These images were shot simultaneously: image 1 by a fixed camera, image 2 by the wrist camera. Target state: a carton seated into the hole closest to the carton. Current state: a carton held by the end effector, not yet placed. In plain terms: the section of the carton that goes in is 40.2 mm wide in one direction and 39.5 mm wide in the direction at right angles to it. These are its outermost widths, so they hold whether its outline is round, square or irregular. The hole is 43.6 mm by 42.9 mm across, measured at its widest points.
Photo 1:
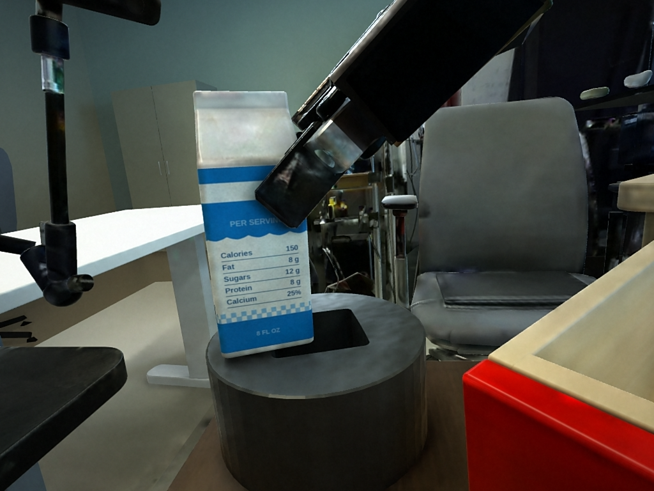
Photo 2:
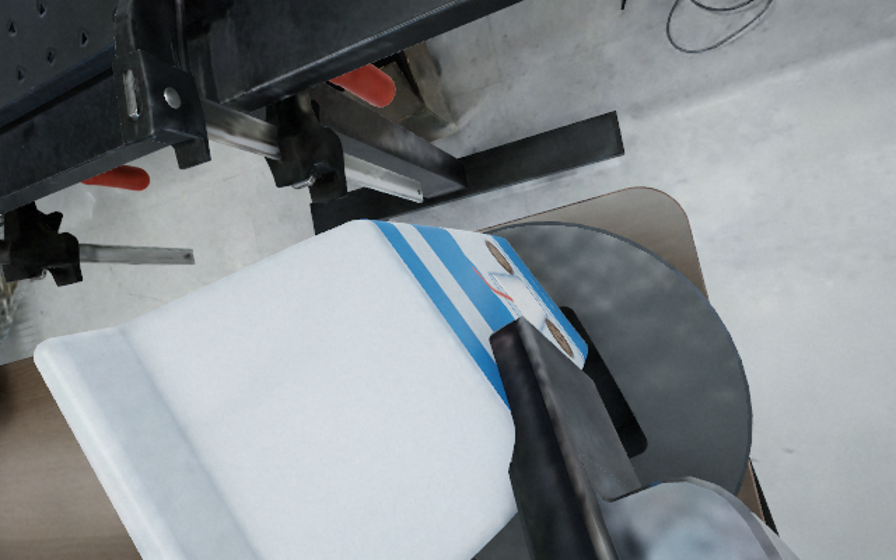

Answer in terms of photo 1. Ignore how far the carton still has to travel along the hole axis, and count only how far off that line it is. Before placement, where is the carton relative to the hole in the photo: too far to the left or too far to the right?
It's too far to the left.

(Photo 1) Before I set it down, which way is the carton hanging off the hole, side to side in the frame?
Left

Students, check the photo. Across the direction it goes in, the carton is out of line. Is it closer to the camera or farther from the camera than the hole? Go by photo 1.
Closer

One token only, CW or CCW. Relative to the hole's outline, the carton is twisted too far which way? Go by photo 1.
CCW

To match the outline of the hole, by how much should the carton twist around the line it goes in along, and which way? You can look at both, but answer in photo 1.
Clockwise, 8°.

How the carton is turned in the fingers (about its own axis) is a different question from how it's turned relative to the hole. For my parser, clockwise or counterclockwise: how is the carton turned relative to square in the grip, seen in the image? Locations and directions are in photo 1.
counterclockwise
